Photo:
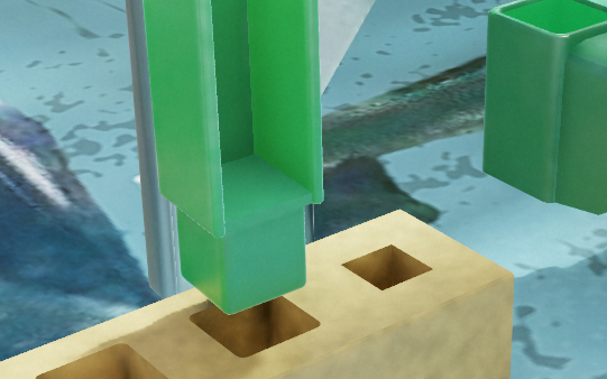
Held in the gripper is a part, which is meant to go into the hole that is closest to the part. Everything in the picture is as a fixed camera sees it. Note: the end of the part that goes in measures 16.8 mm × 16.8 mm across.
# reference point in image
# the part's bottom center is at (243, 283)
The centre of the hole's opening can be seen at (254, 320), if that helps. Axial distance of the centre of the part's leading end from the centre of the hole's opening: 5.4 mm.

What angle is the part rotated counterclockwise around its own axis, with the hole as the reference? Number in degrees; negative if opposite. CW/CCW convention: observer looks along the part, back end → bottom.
-2.8
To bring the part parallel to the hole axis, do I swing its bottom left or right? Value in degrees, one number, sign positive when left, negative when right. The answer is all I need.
0.1
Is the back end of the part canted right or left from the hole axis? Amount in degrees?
left, 0.1°
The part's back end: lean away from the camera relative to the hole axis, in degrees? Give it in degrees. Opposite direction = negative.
-1.4
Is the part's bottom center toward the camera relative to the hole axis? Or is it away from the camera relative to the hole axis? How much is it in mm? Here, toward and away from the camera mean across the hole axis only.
away, 3.9 mm
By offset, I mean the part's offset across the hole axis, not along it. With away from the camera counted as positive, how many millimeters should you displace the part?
-3.9 mm
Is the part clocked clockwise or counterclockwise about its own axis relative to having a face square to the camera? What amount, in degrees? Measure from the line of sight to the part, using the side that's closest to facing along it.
counterclockwise, 29.8°
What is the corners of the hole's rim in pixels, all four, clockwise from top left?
(185, 317), (266, 285), (324, 324), (241, 359)
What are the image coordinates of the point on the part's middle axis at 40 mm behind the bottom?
(232, 74)
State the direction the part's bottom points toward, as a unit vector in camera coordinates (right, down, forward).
[0.01, 0.88, 0.48]
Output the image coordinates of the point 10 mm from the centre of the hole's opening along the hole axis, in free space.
(251, 271)
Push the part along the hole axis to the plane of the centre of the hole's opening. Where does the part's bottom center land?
(245, 309)
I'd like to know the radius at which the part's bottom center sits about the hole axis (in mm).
4.2 mm
